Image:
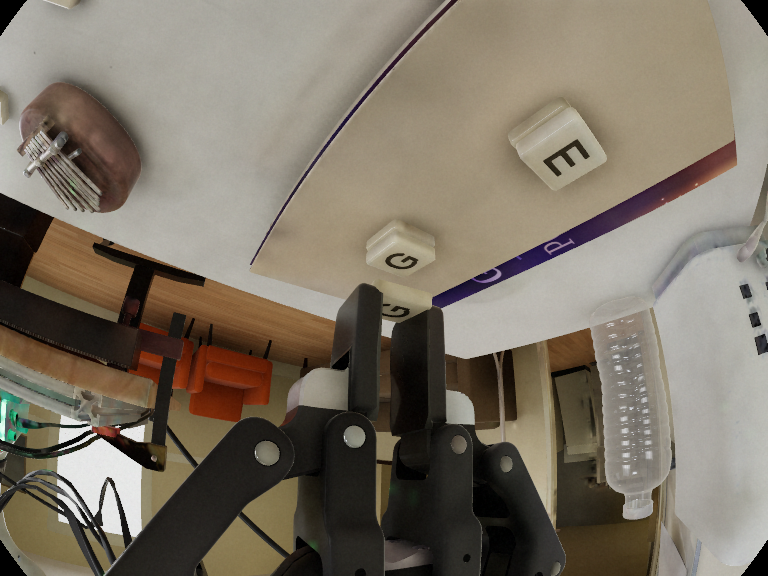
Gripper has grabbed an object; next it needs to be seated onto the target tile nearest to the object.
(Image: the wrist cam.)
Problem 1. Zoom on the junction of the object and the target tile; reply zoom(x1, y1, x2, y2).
zoom(320, 170, 490, 340)
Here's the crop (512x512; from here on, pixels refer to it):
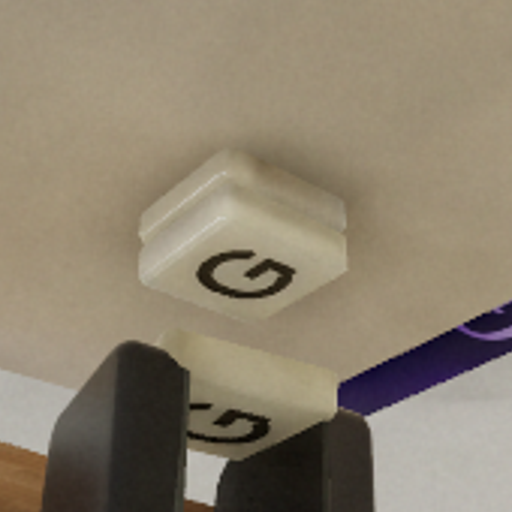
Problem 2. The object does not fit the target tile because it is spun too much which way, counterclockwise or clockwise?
counterclockwise
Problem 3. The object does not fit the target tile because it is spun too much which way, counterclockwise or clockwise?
counterclockwise
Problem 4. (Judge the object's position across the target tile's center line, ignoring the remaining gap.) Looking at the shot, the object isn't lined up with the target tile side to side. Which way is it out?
Left
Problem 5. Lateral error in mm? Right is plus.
-2.3 mm
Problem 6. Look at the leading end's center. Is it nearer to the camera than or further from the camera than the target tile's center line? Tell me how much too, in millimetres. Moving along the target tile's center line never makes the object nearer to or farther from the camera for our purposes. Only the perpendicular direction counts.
6.6 mm nearer
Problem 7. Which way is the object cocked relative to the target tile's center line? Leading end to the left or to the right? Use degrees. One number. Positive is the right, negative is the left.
5
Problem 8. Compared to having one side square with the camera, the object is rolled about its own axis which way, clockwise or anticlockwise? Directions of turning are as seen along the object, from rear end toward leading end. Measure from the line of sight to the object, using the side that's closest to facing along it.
Clockwise
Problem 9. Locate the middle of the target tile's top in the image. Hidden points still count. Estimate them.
(242, 278)
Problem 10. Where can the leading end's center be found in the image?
(222, 382)
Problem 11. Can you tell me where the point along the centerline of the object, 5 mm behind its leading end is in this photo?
(218, 425)
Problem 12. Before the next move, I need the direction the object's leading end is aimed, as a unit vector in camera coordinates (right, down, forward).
[0.11, -0.89, 0.43]
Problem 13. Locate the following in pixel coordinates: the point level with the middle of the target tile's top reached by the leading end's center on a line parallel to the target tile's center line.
(223, 249)
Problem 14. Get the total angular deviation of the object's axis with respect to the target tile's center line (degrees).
5
